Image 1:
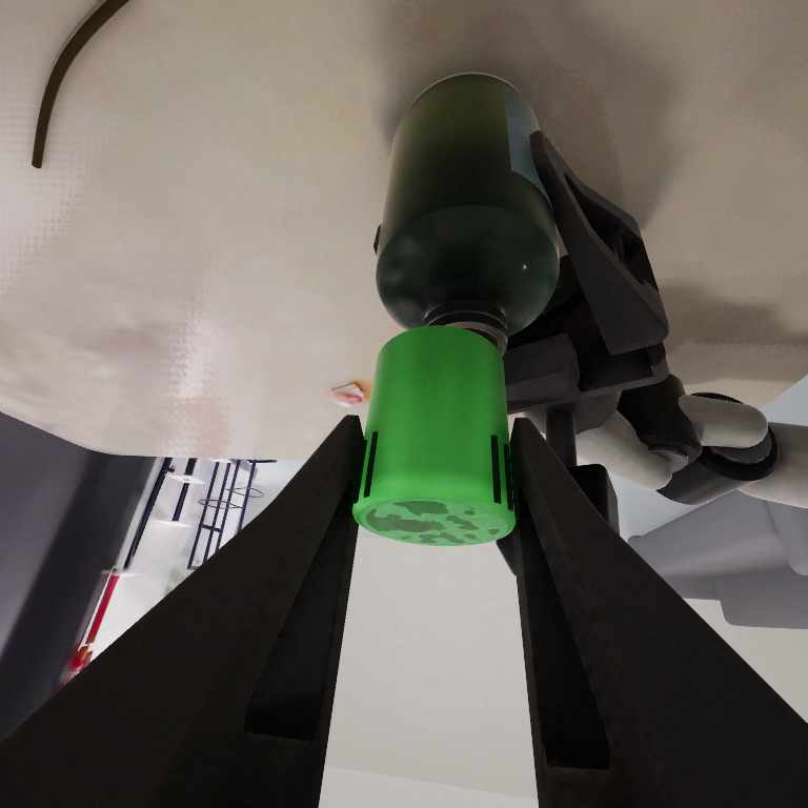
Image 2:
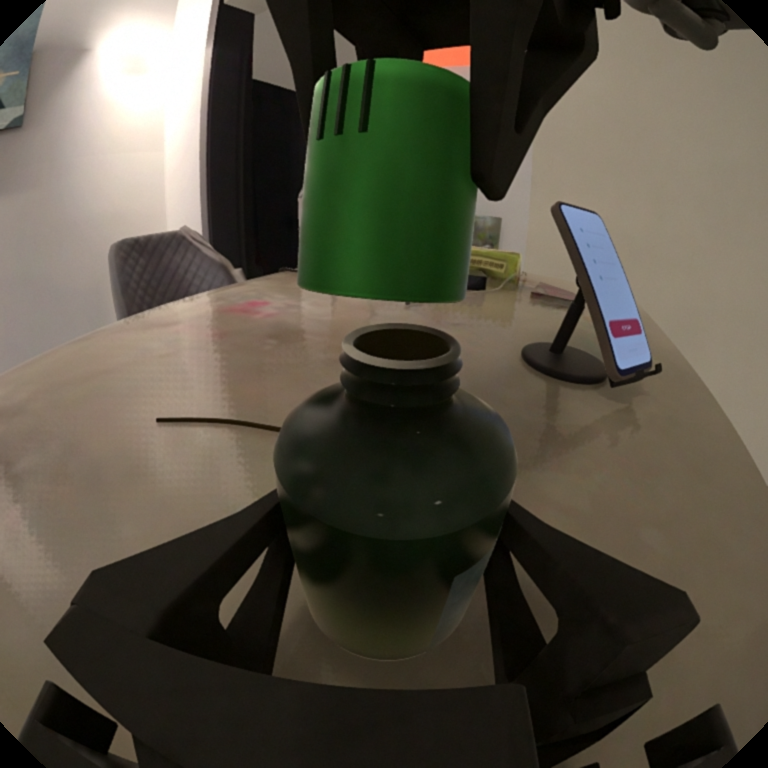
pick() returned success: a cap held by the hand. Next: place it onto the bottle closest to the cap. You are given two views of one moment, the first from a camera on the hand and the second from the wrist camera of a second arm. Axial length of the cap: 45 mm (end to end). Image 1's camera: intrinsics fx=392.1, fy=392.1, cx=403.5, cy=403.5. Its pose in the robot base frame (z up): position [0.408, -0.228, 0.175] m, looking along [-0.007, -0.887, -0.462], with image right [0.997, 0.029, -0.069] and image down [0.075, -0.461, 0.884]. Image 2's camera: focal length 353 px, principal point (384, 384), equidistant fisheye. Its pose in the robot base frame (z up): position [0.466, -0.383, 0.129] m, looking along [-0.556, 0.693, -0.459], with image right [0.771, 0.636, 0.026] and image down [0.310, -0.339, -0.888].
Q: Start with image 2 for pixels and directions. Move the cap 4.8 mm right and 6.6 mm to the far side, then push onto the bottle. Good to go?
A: Not yet. That move goes the wrong way. Swing the cap's back end 3° left and 6° to the near side, pivoting on its leading end. Shift the cap 4.8 mm right and 6.6 mm to the near side. Then push it straight on.
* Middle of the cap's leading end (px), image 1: (438, 370)
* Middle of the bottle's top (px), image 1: (464, 350)
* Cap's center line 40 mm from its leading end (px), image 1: (433, 503)
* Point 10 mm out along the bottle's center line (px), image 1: (464, 378)
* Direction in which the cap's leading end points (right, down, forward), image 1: [0.08, -0.82, 0.56]
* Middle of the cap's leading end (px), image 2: (381, 289)
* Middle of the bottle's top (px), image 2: (402, 339)
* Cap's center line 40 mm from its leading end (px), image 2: (397, 115)
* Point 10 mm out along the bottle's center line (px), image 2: (404, 292)
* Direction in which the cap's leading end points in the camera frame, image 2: [-0.09, 0.93, 0.37]
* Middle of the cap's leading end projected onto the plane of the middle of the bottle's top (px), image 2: (380, 328)
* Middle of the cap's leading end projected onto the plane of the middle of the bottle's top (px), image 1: (439, 344)
